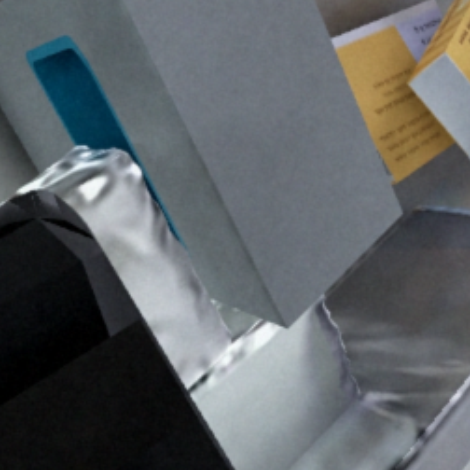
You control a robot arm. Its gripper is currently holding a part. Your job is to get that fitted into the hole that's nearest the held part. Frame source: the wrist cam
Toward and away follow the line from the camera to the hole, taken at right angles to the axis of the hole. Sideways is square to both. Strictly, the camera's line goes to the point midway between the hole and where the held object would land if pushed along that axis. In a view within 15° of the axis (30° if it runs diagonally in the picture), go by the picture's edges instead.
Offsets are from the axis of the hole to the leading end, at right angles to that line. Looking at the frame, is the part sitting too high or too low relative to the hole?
Too low

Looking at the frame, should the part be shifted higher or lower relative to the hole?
Higher

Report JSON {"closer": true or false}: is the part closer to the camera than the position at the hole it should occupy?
{"closer": true}

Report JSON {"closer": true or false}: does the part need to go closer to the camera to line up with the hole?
{"closer": false}

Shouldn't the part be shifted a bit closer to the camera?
No

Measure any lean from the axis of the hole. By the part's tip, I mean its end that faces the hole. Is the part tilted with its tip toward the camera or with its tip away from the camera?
It's tilted 2° with its tip toward the camera.

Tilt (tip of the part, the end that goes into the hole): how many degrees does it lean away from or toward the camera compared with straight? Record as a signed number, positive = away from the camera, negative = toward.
-2°
